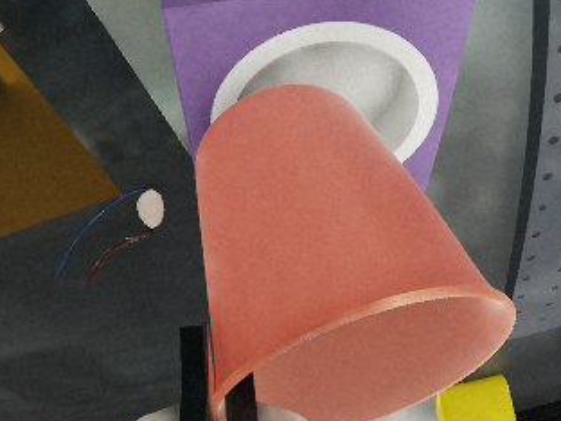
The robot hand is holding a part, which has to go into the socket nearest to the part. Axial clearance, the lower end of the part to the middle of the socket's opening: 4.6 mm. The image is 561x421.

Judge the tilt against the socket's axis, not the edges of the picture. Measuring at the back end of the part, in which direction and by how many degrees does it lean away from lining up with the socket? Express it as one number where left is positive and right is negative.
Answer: -8°
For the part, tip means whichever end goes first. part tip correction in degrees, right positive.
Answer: 8
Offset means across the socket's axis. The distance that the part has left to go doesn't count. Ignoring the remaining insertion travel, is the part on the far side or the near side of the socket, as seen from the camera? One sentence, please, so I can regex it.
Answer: It is on the far side.
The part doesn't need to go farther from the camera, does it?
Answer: No, it doesn't.
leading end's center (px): x=279, y=150
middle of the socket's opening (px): x=327, y=119
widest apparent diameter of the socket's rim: 189 px
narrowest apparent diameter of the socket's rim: 137 px
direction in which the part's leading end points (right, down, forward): [-0.19, -0.83, 0.52]
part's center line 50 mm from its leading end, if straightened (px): x=304, y=281
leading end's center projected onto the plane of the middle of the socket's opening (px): x=277, y=140
